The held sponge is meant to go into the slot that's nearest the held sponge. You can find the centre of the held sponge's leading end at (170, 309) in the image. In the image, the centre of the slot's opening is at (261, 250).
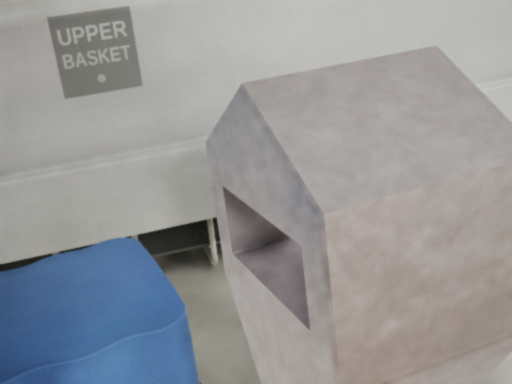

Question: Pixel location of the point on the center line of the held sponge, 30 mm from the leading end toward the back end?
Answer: (34, 354)
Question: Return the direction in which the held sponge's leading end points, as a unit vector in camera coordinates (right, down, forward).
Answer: [0.91, -0.26, 0.32]
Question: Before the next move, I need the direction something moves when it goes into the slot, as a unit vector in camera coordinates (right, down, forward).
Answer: [0.92, -0.23, 0.32]
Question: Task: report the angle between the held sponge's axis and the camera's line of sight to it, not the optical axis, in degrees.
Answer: 81°
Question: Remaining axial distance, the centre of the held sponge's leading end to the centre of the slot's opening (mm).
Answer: 30 mm
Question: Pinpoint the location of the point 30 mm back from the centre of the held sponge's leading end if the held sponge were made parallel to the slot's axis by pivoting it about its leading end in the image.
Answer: (33, 350)
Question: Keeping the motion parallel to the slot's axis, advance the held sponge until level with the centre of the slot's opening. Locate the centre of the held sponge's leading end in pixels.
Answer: (291, 273)
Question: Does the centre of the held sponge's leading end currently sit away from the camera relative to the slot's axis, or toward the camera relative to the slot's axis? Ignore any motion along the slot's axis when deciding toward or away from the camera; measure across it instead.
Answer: toward
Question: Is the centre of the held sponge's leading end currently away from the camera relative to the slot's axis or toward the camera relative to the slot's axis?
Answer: toward
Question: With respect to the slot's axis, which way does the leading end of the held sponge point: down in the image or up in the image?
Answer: up
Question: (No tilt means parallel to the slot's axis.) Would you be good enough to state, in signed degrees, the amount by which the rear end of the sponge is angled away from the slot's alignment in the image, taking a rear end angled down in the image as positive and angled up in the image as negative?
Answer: +2°
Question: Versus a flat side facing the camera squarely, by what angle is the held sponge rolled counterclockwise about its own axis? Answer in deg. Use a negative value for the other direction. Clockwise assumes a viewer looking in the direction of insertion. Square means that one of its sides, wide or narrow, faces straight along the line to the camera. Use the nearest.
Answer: -28
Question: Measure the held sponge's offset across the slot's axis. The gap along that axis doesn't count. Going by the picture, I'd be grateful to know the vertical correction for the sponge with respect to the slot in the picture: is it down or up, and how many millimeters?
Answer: Up, 8 mm
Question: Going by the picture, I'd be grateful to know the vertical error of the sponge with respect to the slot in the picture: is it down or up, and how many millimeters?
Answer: Down, 8 mm
